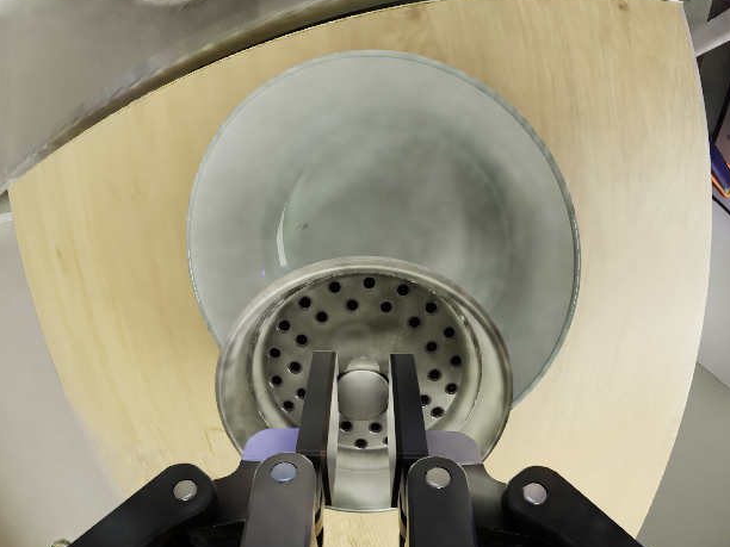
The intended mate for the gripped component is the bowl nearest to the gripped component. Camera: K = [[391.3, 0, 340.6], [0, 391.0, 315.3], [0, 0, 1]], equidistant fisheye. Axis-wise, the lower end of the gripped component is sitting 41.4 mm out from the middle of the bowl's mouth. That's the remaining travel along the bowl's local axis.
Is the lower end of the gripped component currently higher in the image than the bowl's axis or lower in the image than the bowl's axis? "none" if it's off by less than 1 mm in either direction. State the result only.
Lower

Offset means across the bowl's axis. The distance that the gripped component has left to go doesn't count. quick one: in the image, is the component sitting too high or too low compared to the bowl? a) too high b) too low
b

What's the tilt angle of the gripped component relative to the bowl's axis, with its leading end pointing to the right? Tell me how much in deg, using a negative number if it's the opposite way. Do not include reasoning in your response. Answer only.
-16

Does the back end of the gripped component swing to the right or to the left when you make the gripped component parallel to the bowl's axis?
Left
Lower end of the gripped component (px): (364, 370)
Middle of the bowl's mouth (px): (355, 271)
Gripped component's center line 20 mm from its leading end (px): (363, 405)
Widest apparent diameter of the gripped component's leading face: 203 px
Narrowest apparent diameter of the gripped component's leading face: 179 px
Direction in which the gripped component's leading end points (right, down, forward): [0.07, -0.35, 0.93]
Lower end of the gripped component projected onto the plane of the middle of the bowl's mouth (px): (393, 323)
